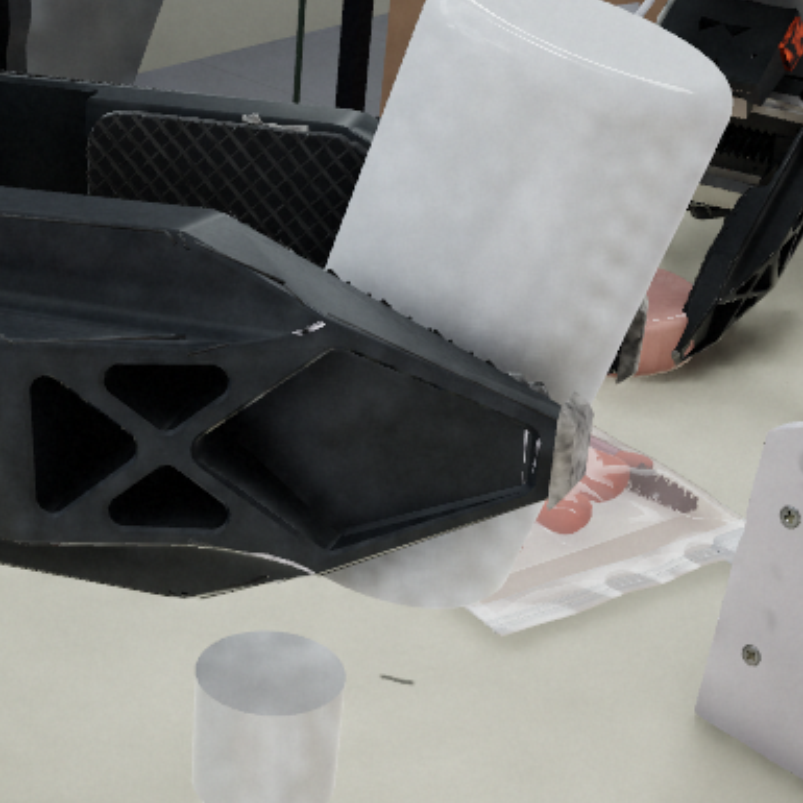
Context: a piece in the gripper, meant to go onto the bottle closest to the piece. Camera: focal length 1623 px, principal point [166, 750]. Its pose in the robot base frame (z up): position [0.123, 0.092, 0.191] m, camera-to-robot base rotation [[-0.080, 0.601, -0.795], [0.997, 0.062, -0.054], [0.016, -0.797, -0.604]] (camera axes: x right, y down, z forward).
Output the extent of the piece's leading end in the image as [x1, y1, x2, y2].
[244, 446, 507, 610]

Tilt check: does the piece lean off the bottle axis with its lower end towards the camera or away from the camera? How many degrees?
1° away

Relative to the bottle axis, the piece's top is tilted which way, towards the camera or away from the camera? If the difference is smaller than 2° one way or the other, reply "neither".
neither

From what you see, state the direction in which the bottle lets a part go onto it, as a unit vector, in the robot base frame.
[0.00, 0.00, -1.00]

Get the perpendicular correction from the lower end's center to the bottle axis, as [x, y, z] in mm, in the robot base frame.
[-3.5, -8.3, 0.0]

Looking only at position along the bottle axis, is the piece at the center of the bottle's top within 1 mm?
No

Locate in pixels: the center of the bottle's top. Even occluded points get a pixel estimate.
[270, 664]

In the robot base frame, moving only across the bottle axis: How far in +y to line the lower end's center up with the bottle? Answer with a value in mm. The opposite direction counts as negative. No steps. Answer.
-8.3

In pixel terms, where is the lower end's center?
[377, 524]

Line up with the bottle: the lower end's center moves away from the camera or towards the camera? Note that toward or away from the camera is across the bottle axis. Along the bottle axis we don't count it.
Away

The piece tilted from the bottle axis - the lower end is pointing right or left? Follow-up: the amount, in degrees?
15° left

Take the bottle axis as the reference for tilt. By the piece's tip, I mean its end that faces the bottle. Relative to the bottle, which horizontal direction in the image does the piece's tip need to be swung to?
Right

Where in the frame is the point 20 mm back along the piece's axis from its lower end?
[466, 316]

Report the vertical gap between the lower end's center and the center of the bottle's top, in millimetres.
17.6
